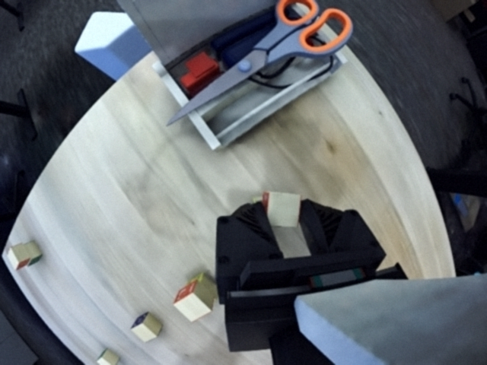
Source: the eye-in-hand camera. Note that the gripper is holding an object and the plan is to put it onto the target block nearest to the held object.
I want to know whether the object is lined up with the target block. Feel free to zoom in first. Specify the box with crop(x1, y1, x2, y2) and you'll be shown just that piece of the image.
crop(220, 150, 320, 250)
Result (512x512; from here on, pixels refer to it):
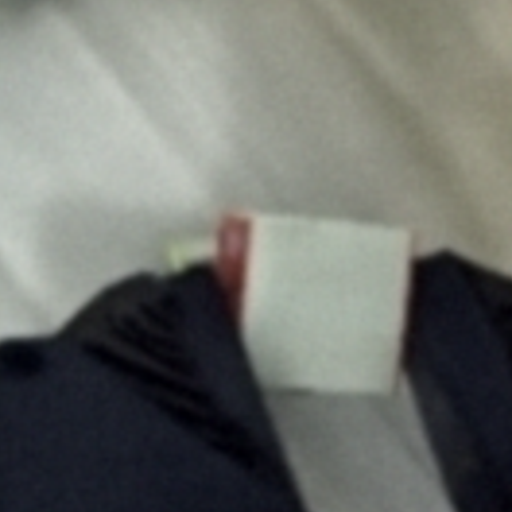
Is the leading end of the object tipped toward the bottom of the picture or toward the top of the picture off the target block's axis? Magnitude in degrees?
Down, 4.1°
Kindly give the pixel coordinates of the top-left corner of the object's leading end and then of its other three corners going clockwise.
[220, 211], [367, 224], [352, 367], [206, 358]
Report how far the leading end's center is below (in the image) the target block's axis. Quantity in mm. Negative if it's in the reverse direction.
-7.6
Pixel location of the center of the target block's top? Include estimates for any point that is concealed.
[255, 326]
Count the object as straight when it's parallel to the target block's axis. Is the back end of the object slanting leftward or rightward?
It slants rightward.
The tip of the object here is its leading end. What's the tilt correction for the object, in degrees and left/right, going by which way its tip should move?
2.6° right
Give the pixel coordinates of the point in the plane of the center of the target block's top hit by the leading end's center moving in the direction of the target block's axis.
[285, 288]
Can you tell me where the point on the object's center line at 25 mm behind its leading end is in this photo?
[320, 305]
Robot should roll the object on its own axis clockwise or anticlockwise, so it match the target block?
anticlockwise
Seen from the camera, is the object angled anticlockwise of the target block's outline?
No
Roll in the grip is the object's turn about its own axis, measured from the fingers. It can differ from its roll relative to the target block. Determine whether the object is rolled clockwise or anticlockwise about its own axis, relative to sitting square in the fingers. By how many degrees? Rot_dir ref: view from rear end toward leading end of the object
Clockwise, 6.4°
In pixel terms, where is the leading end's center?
[288, 290]
